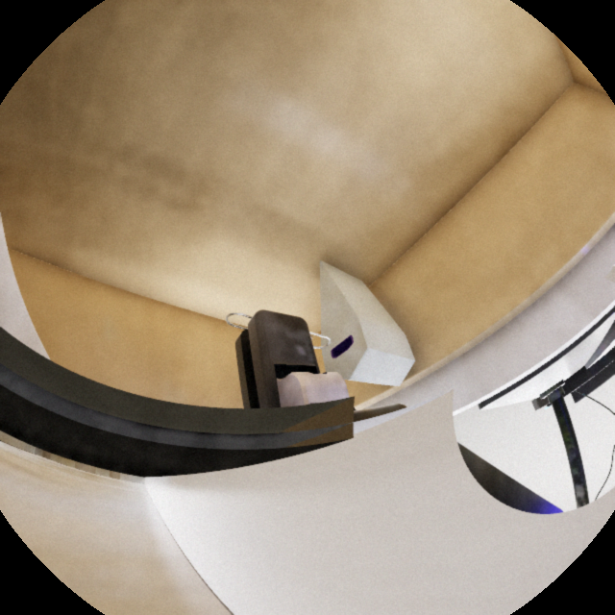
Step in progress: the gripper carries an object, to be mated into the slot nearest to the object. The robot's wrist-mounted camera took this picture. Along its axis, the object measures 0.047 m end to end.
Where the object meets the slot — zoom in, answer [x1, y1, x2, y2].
[290, 310, 390, 410]
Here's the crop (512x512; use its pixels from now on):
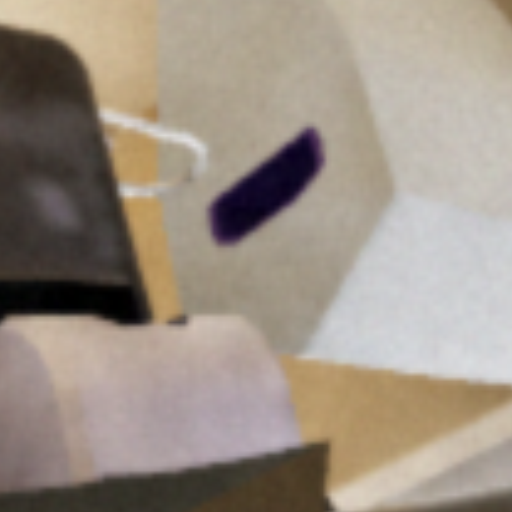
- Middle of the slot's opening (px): (265, 191)
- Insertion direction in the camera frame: [0.81, 0.29, 0.51]
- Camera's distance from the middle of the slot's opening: 12.4 cm
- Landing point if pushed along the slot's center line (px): (295, 202)
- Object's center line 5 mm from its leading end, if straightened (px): (151, 165)
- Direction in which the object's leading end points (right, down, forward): [0.81, 0.30, 0.51]
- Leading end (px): (196, 176)
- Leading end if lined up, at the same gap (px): (168, 166)
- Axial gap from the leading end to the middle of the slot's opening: 11.9 mm

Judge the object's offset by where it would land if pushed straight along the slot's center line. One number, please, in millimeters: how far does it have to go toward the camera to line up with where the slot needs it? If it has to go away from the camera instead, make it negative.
-4.5 mm

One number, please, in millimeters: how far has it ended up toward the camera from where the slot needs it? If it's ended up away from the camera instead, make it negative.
+4.5 mm

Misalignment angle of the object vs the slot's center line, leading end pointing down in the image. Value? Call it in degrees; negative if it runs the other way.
1
